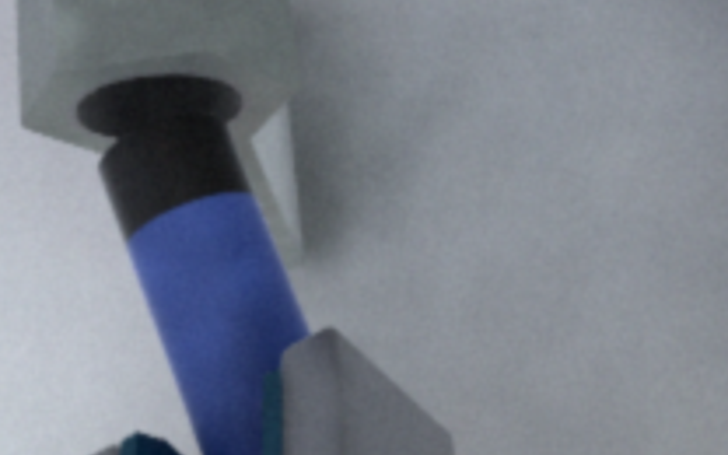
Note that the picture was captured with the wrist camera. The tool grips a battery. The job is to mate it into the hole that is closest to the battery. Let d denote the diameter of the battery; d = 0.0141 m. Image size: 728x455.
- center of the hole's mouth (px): (160, 109)
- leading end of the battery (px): (156, 133)
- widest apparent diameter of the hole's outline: 168 px
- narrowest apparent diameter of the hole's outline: 65 px
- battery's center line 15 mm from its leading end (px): (206, 262)
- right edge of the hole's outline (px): (243, 103)
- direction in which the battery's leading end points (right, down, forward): [-0.38, -0.86, 0.33]
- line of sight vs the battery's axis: 68.1°
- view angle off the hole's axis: 67.0°
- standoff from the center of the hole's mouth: 3.8 mm
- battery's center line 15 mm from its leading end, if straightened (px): (166, 271)
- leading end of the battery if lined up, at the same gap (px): (162, 142)
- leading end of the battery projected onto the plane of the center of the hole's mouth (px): (154, 99)
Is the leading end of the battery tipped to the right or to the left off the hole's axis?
left
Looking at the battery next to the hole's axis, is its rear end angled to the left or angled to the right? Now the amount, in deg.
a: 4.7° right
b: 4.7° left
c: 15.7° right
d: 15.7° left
c
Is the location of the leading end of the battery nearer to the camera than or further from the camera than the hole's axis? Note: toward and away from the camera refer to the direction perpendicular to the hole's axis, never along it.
nearer
